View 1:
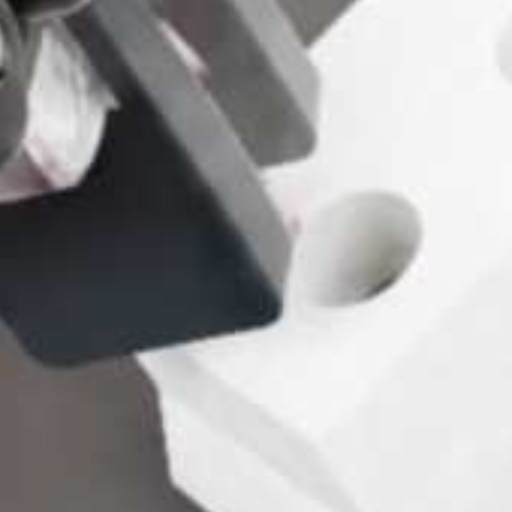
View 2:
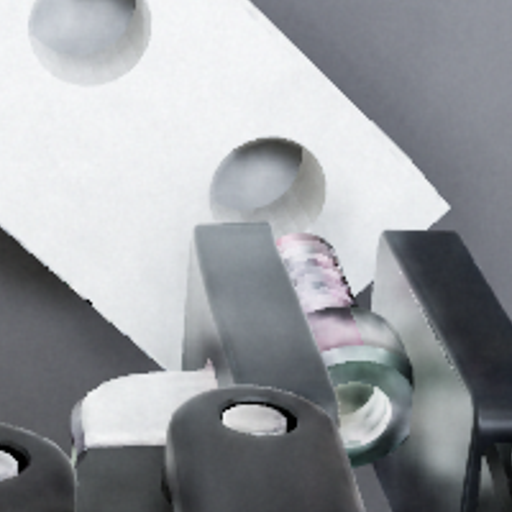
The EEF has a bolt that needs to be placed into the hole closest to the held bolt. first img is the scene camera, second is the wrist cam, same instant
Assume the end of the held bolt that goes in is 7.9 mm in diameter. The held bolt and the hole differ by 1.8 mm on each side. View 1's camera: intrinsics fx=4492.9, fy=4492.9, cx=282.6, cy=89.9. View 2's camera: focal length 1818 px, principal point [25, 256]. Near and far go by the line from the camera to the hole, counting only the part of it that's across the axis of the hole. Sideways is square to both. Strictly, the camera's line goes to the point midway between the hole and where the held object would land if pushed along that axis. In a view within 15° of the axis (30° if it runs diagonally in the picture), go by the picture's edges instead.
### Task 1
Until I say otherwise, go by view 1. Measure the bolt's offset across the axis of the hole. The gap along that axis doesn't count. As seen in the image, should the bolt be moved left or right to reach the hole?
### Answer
Right
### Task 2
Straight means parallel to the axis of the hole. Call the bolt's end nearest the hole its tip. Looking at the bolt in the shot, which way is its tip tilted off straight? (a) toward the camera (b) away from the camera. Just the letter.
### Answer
a
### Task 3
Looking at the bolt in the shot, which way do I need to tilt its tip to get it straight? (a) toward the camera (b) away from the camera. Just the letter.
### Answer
b
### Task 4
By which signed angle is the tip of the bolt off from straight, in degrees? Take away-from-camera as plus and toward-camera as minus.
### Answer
-5°
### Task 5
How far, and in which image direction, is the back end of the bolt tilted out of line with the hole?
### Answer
7° to the left
